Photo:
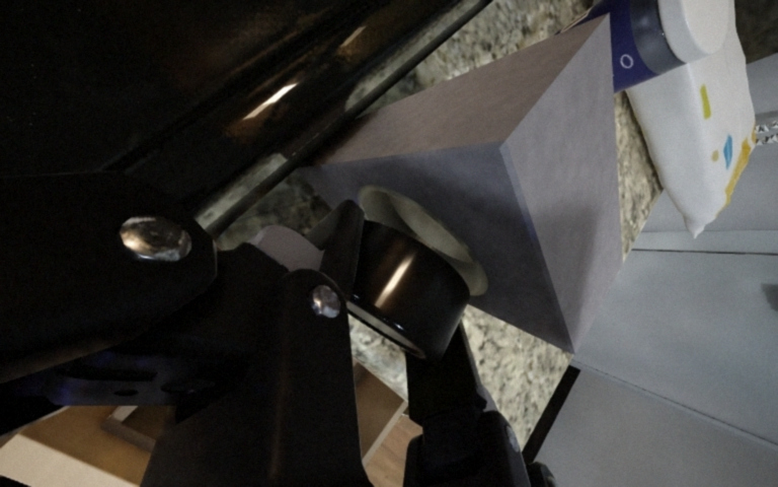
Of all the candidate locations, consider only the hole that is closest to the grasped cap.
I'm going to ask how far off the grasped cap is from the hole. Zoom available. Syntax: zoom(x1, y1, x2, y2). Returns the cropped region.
zoom(240, 130, 530, 420)
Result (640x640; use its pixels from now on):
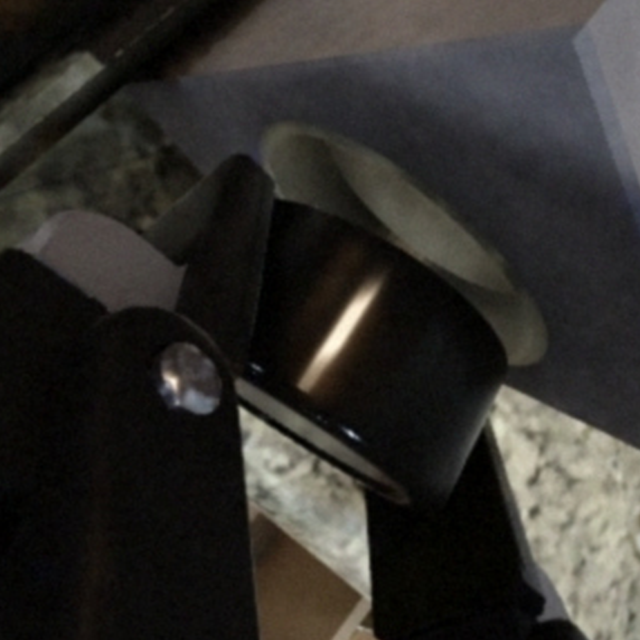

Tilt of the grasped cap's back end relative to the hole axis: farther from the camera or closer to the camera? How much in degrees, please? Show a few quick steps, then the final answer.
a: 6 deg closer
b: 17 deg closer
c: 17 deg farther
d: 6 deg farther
If it were straight, the grasped cap would be seen about 77° from end-on
It's seen about 71° from end-on
Its back end leans 77 - 71 = 6° closer to the camera, so its leading end points farther from the camera
So: a

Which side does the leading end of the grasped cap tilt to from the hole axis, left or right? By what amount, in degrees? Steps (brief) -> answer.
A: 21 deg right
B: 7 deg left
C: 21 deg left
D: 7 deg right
Leading end at (362, 300)
20 mm back along its center line: (290, 418)
If it were straight, that would be at (275, 407)
The difference has a component of 18.1 px right
At about 7.26 px/mm, that's 18.1 / 7.26 = 2.5 mm
Its back end leans asin(2.5 / 20) = 7° that way, so its leading end points left
So: B

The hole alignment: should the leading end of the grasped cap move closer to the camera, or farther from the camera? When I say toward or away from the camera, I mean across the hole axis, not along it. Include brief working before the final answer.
Leading end at (362, 300), hole at (389, 254)
Gap along the axis ≈ 9.2 mm
Pushed straight in, it lands at (399, 255)
Its miss has a component of 5.7 px closer to the camera
Scale that way ≈ 2.08 px/mm
Offset = 5.7 / 2.08 = 2.7 mm
So: farther

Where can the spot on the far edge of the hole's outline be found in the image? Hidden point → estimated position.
(364, 285)

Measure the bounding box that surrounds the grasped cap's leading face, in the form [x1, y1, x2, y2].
[235, 196, 509, 385]

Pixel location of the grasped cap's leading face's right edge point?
(494, 384)

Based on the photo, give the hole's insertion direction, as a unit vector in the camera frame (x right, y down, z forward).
[0.63, -0.73, 0.26]

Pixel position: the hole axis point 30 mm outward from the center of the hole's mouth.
(264, 406)

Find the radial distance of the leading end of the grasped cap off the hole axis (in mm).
3.0 mm
